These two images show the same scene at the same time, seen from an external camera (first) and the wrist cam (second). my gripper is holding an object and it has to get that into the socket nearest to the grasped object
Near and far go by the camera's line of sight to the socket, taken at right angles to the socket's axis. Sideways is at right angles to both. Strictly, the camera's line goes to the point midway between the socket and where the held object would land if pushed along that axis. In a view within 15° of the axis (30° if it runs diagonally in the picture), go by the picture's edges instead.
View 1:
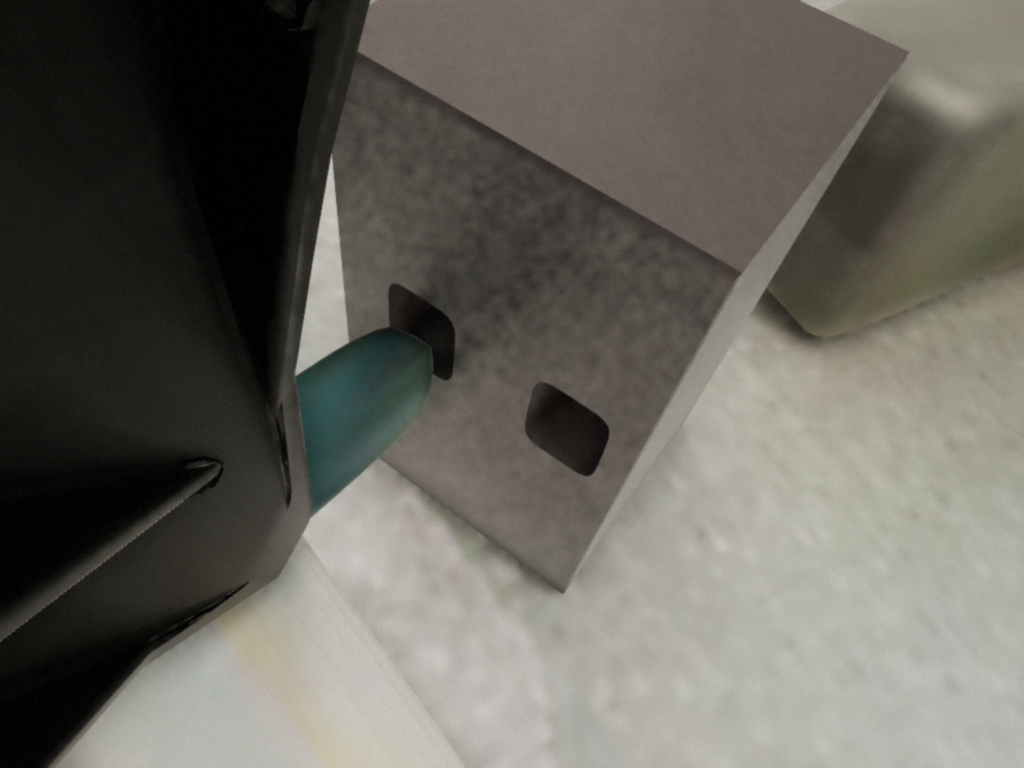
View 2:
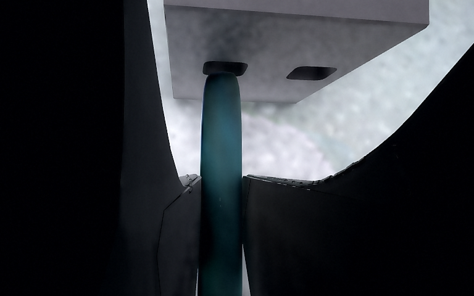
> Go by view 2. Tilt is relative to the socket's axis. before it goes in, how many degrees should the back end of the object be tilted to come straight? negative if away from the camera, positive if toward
-10°
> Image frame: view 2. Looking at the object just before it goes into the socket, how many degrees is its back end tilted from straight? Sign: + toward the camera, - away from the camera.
+10°
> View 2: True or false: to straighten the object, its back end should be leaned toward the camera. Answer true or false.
false
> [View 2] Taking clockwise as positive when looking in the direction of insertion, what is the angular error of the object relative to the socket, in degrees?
-7°
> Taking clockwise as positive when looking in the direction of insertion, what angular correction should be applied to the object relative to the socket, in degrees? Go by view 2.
7°
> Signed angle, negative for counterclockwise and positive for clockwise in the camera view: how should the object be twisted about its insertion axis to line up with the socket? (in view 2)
7°
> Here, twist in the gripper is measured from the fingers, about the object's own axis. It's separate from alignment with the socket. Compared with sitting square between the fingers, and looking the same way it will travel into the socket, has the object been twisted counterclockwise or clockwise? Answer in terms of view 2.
counterclockwise
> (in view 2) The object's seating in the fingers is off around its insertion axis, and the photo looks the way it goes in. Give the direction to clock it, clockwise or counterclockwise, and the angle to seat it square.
clockwise, 4°
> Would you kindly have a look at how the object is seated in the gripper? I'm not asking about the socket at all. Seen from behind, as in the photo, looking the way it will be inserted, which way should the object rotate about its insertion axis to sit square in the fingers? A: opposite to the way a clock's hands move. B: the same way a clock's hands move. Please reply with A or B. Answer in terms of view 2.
B
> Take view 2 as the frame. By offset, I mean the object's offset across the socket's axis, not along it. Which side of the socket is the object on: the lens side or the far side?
the far side
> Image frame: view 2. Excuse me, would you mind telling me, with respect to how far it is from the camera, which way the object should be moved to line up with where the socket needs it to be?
Nearer the camera
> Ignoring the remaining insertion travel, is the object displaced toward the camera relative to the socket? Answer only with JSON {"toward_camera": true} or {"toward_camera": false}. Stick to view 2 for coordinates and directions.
{"toward_camera": false}
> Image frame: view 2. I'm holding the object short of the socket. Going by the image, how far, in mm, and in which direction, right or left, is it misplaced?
1 mm, left
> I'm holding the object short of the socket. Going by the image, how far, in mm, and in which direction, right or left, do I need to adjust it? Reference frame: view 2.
1 mm, right
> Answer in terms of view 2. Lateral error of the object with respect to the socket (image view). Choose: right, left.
Left
